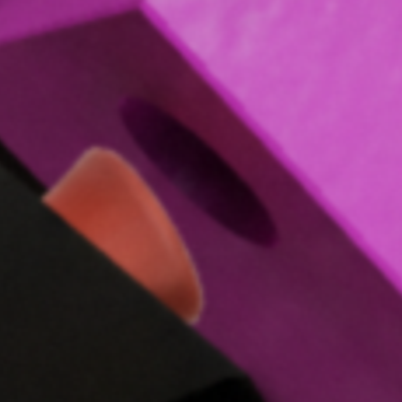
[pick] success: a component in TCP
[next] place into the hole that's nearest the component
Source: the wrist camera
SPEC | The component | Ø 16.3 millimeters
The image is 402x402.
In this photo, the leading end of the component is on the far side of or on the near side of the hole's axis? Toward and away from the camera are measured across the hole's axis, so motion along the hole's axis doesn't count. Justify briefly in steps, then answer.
Leading end at [150, 230], hole at [197, 172]
Gap along the axis ≈ 7.1 mm
Pushed straight in, it lands at [208, 169]
Its miss has a component of 10.3 px to the near side
Scale that way ≈ 3.02 px/mm
Offset = 10.3 / 3.02 = 3.4 mm
Answer: Near side

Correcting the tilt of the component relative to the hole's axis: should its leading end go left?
Yes
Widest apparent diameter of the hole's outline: 214 px
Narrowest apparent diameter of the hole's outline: 53 px
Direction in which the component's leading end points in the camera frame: [0.83, -0.50, 0.24]
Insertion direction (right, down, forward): [0.66, -0.71, 0.22]
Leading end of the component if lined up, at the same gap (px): [141, 233]
